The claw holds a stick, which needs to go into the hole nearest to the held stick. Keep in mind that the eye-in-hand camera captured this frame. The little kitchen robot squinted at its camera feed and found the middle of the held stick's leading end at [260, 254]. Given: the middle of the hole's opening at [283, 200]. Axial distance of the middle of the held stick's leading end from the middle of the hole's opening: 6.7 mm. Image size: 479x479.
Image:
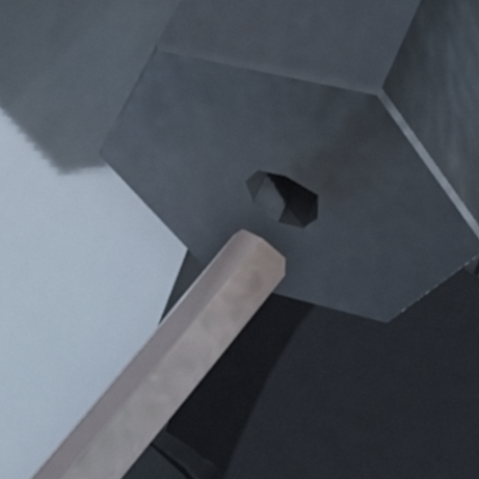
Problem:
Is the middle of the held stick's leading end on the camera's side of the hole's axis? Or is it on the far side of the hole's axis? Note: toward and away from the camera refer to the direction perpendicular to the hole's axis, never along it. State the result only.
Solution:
far side
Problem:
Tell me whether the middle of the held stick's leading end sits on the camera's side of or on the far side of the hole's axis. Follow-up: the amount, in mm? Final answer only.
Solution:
0.8 mm to the far side
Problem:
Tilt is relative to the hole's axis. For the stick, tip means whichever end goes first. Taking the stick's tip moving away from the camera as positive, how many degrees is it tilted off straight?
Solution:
-3°
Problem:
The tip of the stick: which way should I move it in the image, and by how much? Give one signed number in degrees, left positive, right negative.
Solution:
13°
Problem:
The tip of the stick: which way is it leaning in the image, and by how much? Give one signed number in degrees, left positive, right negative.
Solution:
-13°
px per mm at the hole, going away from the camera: 5.4
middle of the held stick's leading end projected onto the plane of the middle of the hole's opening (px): [283, 204]
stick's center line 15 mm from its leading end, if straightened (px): [203, 375]
